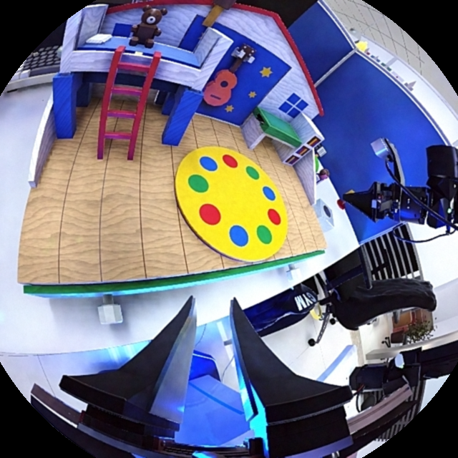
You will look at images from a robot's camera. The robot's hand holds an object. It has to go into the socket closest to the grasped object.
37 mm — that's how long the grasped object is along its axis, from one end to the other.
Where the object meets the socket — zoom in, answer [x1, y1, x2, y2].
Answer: [270, 170, 370, 270]
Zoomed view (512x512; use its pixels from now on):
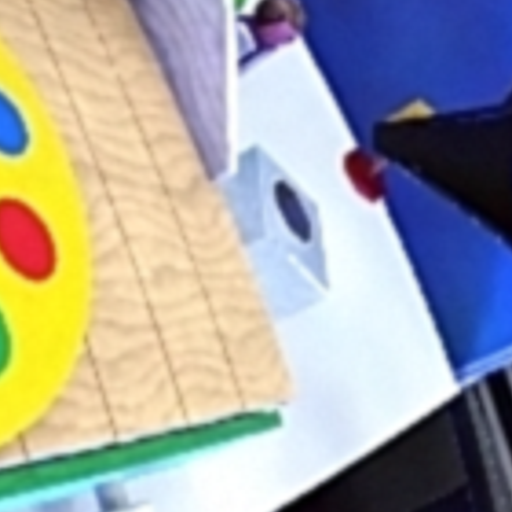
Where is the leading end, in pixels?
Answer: (361, 178)
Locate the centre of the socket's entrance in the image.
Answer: (293, 211)
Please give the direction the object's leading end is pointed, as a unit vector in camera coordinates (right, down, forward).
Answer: [-0.33, 0.45, 0.83]
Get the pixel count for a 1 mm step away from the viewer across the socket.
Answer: 0.9
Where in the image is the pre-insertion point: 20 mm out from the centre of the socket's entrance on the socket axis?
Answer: (333, 188)
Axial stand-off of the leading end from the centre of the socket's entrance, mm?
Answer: 33.3 mm
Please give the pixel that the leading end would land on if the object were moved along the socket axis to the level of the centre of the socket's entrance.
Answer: (292, 217)
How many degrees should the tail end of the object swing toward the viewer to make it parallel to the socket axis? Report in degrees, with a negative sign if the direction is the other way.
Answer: -9
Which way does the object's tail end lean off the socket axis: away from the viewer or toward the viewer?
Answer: Toward
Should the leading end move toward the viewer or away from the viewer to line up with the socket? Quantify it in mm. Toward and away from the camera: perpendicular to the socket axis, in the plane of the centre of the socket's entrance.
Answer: Unclear from this view: probably between 1.0 mm toward and 17.0 mm away. I'd look again from closer, or from another side.
